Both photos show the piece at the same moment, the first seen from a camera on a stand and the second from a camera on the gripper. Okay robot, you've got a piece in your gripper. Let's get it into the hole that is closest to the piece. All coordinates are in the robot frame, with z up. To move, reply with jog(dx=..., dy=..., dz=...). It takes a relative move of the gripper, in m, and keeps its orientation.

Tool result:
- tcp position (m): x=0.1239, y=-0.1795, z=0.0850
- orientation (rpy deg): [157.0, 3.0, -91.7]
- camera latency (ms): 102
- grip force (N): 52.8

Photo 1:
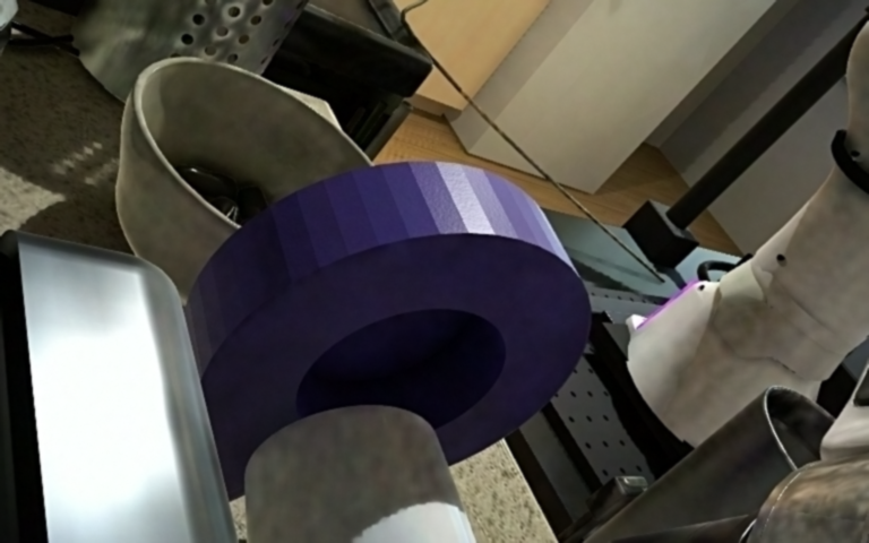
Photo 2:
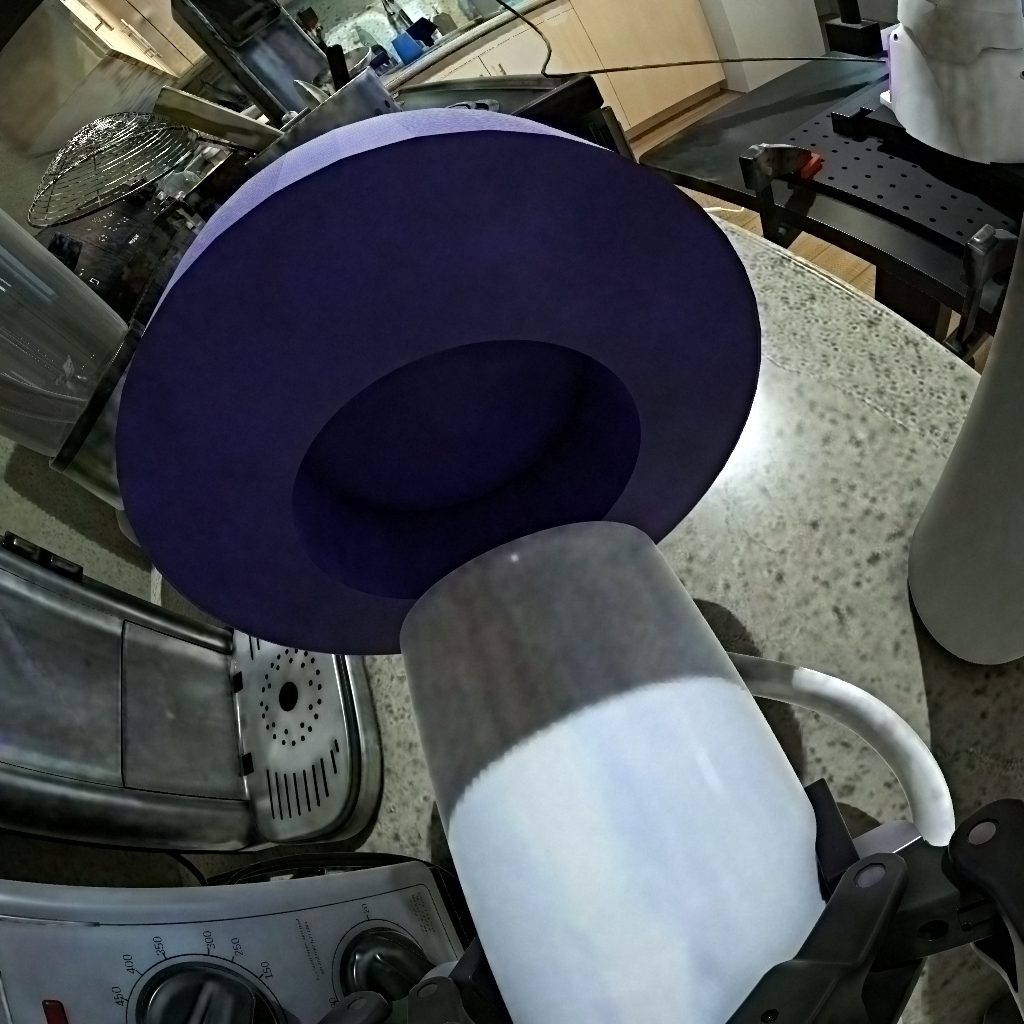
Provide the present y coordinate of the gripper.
-0.1795

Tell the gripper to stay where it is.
jog(dx=0.0000, dy=0.0000, dz=0.0000)
